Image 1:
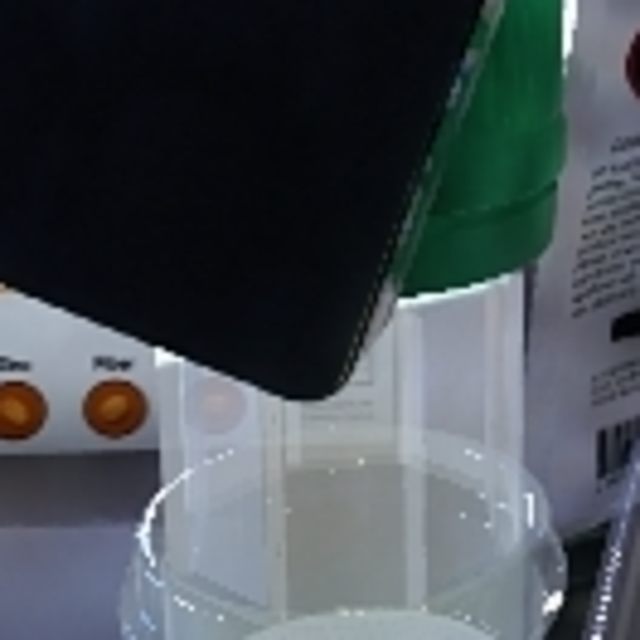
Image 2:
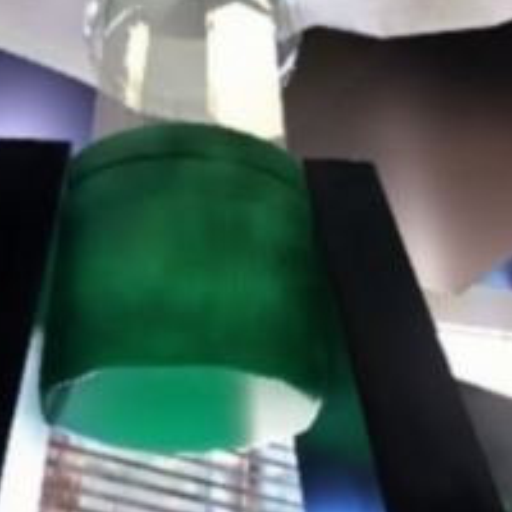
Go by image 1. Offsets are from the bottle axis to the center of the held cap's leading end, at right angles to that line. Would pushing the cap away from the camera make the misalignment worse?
Yes
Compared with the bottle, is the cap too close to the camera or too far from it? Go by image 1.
Too far
